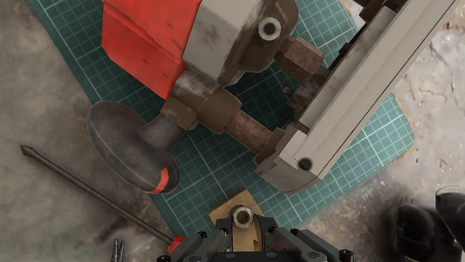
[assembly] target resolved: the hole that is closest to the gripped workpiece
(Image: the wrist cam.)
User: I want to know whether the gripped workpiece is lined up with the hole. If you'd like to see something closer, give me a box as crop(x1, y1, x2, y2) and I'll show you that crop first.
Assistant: crop(200, 162, 300, 262)
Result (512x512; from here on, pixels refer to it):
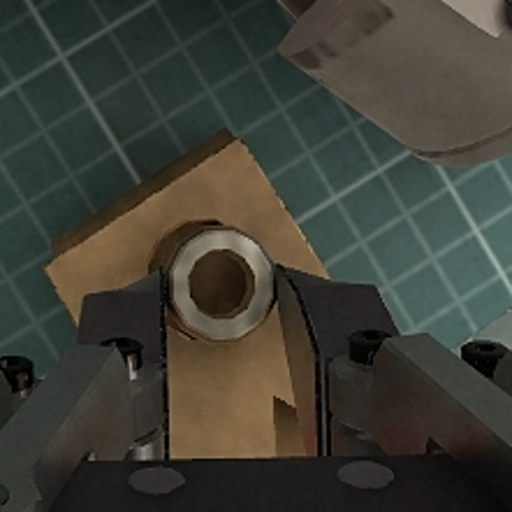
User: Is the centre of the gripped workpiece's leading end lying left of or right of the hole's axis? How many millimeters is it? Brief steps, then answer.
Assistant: Leading end at (218, 284), hole at (201, 278)
Gap along the axis ≈ 3.6 mm
Pushed straight in, it lands at (218, 284)
Its miss has a component of 17.3 px right
Scale that way ≈ 5.81 px/mm
Offset = 17.3 / 5.81 = 3.0 mm
Answer: right, 3.0 mm
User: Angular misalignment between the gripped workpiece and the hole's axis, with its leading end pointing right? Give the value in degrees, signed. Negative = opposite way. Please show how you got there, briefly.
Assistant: Leading end at (218, 284)
10 mm back along its center line: (221, 284)
If it were straight, that would be at (215, 283)
The difference has a component of 5.1 px right
At about 6.16 px/mm, that's 5.1 / 6.16 = 0.8 mm
Its tail end leans asin(0.8 / 10) = 5° that way, so its leading end points left
Answer: -5
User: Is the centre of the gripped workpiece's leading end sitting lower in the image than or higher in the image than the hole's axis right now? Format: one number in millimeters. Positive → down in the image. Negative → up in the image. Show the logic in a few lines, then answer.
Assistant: Leading end at (218, 284), hole at (201, 278)
Gap along the axis ≈ 3.6 mm
Pushed straight in, it lands at (218, 284)
Its miss has a component of 5.7 px down in the image
Scale that way ≈ 6.14 px/mm
Offset = 5.7 / 6.14 = 0.9 mm
Answer: 0.9
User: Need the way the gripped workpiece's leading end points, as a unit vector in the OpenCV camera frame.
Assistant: [-0.01, 0.31, 0.95]
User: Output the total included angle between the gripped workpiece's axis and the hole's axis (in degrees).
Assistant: 5 degrees
